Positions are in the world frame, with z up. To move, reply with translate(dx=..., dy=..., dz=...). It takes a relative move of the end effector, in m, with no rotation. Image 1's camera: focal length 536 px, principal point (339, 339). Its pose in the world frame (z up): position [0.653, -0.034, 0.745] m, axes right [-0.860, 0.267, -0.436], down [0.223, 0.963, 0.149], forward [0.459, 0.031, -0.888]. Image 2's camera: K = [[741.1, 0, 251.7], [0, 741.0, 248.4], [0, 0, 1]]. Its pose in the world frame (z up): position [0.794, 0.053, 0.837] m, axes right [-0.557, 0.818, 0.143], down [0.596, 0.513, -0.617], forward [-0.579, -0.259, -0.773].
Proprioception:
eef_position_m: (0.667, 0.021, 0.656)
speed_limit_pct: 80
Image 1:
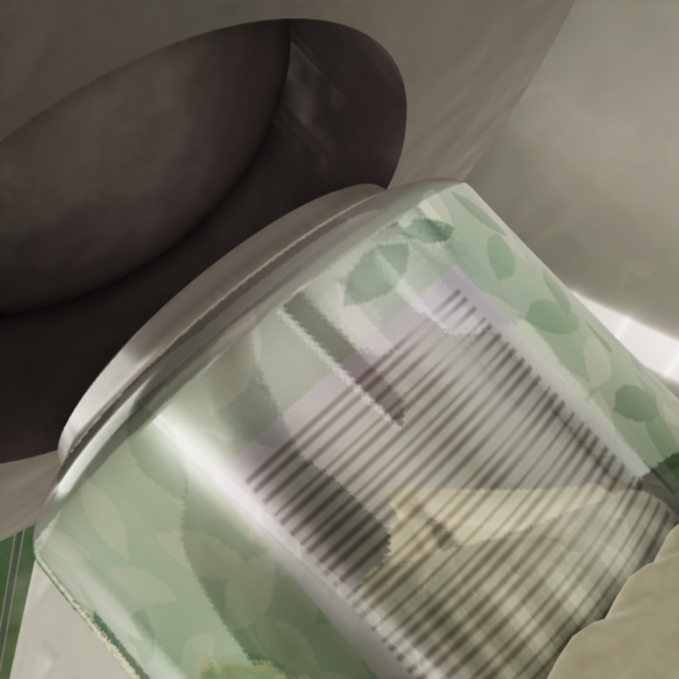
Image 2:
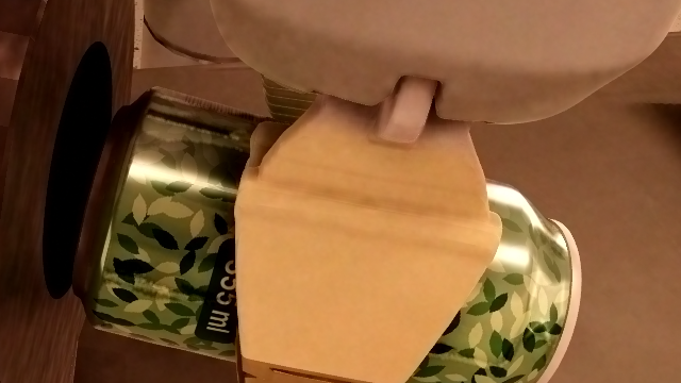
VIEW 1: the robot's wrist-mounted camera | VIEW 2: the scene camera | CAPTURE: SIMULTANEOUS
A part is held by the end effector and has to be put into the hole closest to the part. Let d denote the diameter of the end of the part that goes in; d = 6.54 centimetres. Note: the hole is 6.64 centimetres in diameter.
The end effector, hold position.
translate(dx=0.000, dy=0.000, dz=0.000)
